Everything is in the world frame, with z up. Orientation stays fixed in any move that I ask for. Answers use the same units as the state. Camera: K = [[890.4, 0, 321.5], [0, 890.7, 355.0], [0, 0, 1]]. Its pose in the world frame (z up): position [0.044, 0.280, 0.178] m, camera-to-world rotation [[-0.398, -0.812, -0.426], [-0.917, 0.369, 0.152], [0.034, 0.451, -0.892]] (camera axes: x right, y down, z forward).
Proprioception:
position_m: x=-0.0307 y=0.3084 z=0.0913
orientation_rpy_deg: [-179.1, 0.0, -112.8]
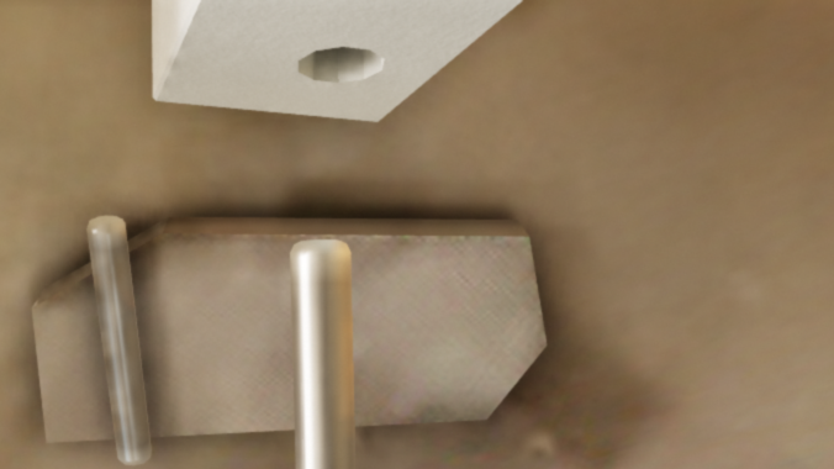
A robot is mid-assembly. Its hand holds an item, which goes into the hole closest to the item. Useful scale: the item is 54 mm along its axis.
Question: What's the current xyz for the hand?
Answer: x=-0.0307 y=0.3084 z=0.0913

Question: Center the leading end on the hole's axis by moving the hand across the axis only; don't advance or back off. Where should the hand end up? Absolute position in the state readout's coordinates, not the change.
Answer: x=-0.0341 y=0.3063 z=0.0875

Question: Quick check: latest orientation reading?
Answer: [-179.1, 0.0, -112.8]

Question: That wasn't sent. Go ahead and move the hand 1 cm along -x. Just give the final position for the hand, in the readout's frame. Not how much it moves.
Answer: x=-0.0407 y=0.3084 z=0.0913
